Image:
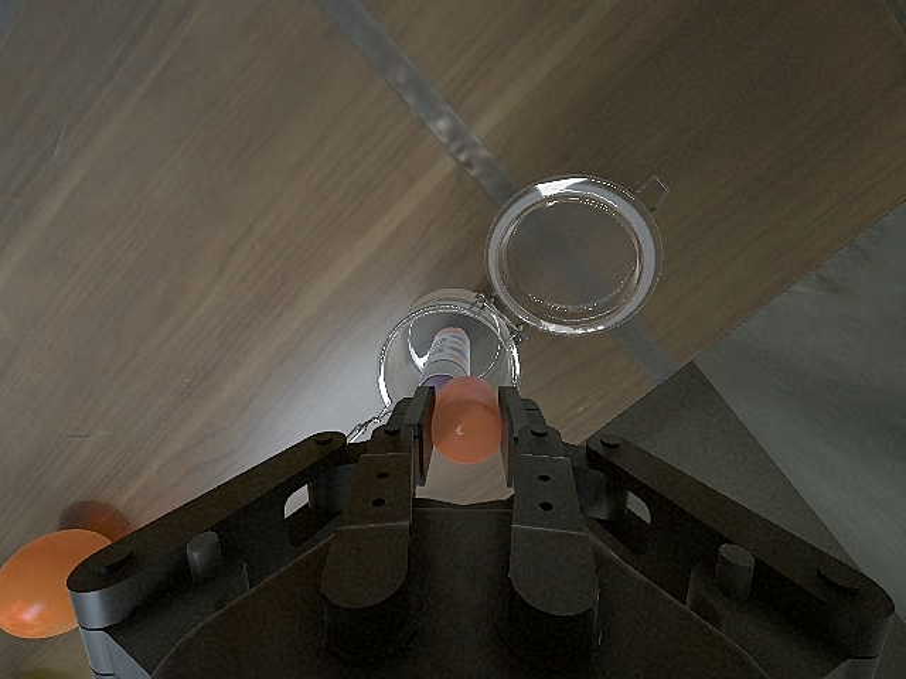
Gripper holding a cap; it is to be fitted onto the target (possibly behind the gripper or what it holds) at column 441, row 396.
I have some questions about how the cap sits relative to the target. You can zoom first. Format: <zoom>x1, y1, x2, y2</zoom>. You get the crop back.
<zoom>390, 300, 560, 470</zoom>
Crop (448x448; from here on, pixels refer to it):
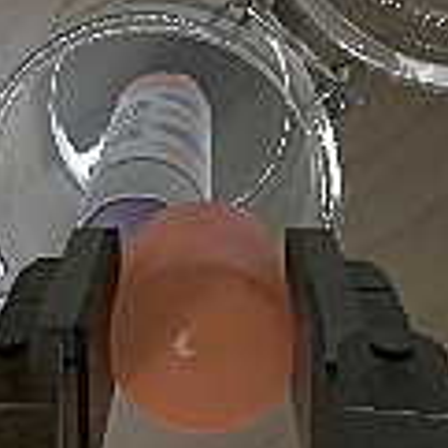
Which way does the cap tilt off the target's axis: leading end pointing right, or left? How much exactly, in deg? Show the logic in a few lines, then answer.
Leading end at (203, 278)
20 mm back along its center line: (201, 336)
If it were straight, that would be at (202, 336)
The difference has a component of 0.1 px left
At about 6.89 px/mm, that's 0.1 / 6.89 = 0.0 mm
Its rear end leans asin(0.0 / 20) = 0° that way
Answer: 0°
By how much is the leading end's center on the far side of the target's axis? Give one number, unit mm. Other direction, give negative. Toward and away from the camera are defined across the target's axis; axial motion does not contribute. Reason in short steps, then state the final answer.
Leading end at (203, 278), target at (136, 256)
Gap along the axis ≈ 18.8 mm
Pushed straight on, it lands at (204, 235)
Its miss has a component of 27.7 px to the near side
Scale that way ≈ 5.12 px/mm
Offset = 27.7 / 5.12 = 5.4 mm
Answer: -5.4
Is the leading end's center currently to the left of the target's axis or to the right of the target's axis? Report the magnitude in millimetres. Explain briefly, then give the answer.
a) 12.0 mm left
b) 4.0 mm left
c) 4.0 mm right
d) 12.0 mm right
Leading end at (203, 278), target at (136, 256)
Gap along the axis ≈ 18.8 mm
Pushed straight on, it lands at (204, 235)
Its miss has a component of 65.1 px right
Scale that way ≈ 5.44 px/mm
Offset = 65.1 / 5.44 = 12.0 mm
Answer: d
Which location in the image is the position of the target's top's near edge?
(143, 191)
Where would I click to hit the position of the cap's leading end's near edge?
(212, 200)
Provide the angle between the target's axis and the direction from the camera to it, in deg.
23°
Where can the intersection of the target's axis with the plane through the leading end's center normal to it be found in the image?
(128, 300)
